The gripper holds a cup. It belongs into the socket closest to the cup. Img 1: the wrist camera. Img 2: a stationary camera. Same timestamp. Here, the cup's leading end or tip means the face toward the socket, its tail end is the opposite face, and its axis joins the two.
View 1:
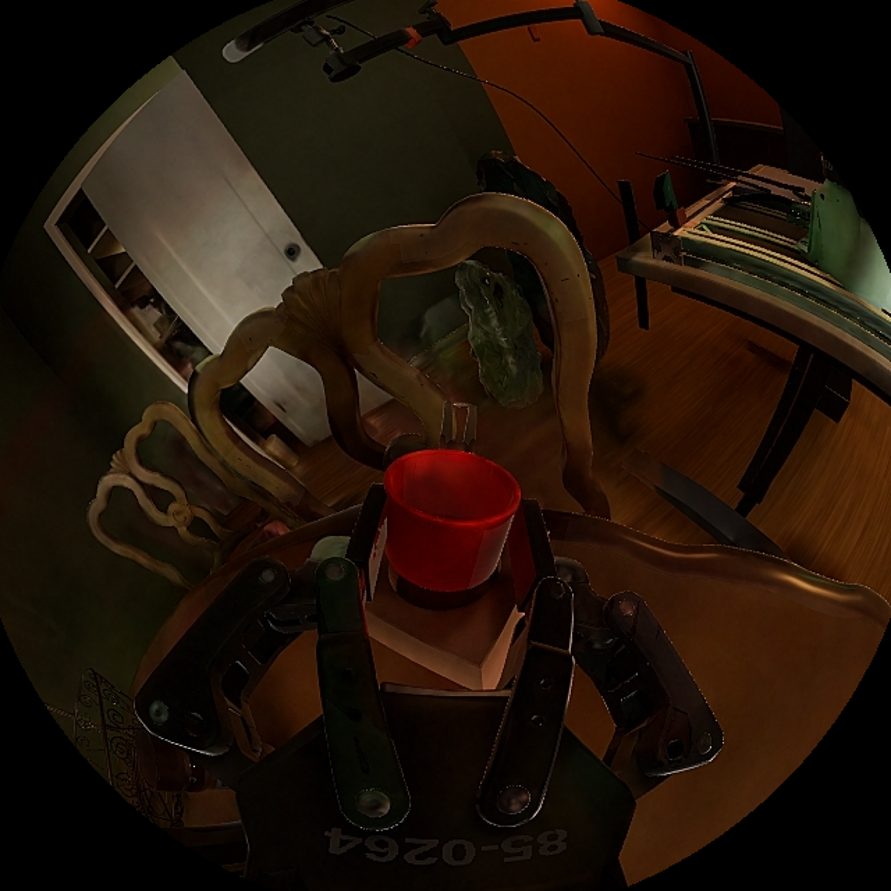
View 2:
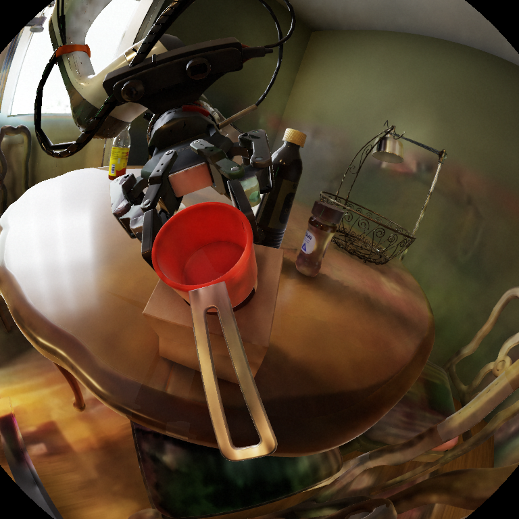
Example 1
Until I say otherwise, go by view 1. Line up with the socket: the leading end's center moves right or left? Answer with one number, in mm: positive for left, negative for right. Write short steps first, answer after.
Leading end at x=442, y=548, socket at x=443, y=562
Gap along the axis ≈ 7.8 mm
Pushed straight in, it lands at x=444, y=559
Its miss has a component of 1.0 px right
Scale that way ≈ 2.24 px/mm
Offset = 1.0 / 2.24 = 0.4 mm
Answer: 0.4
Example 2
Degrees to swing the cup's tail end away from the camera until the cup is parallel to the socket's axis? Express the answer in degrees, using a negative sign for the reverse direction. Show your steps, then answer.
Leading end at x=442, y=548
30 mm back along its center line: x=451, y=492
If it were straight, that would be at x=432, y=496
The difference has a component of 3.1 px away from the camera
At about 1.68 px/mm, that's 3.1 / 1.68 = 1.8 mm
Its tail end leans asin(1.8 / 30) = 3° that way, so its leading end points toward the camera
Answer: -3
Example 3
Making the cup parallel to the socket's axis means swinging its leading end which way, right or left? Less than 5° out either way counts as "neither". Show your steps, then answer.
Leading end at x=442, y=548
30 mm back along its center line: x=451, y=492
If it were straight, that would be at x=432, y=496
The difference has a component of 19.7 px right
At about 2.65 px/mm, that's 19.7 / 2.65 = 7.4 mm
Its tail end leans asin(7.4 / 30) = 14° that way, so its leading end points left
Answer: right
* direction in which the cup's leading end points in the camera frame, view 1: [-0.12, 0.89, 0.43]
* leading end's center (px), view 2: x=217, y=273
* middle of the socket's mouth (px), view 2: x=217, y=279
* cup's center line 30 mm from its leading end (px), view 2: x=202, y=246
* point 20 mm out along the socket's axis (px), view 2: x=216, y=258
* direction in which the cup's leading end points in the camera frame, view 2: [0.09, 0.50, 0.86]
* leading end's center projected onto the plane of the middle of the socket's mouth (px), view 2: x=217, y=281
